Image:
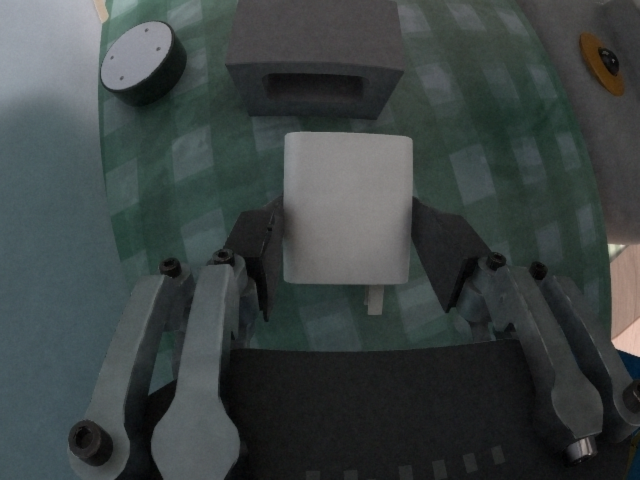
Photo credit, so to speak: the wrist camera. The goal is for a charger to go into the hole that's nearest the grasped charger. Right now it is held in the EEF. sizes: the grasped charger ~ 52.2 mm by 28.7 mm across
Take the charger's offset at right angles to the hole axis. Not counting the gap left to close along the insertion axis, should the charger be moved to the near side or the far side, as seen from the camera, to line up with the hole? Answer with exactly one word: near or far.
far
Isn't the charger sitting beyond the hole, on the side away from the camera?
No
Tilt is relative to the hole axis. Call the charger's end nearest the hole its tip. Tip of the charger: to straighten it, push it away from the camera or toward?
Away
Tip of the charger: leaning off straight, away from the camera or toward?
Toward
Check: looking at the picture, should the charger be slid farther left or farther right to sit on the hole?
Farther left
